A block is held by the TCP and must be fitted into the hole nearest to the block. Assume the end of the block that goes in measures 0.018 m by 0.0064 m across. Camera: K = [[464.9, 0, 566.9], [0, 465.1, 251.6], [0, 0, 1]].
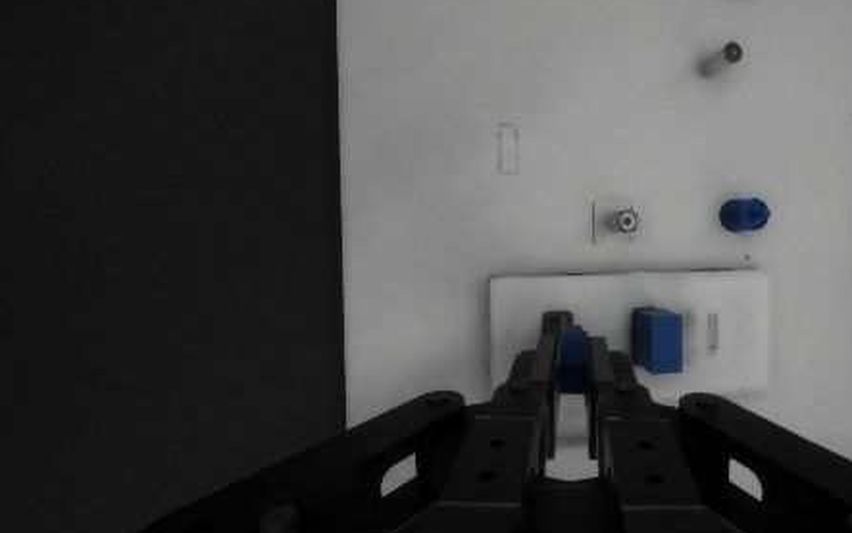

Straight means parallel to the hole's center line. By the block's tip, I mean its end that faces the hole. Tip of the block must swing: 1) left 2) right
1
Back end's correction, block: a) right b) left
a
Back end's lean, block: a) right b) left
b
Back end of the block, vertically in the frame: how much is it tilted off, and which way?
8°, down
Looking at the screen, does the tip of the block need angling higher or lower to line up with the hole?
Lower
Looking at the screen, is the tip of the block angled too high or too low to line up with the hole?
Too high
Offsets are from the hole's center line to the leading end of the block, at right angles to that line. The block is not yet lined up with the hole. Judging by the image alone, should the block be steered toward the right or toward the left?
Toward the left
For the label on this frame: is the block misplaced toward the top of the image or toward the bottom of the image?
Bottom
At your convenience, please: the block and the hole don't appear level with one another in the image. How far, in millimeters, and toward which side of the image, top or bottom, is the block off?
Toward the bottom, 1.7 mm
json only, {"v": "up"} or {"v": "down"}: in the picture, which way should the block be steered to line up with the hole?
{"v": "up"}
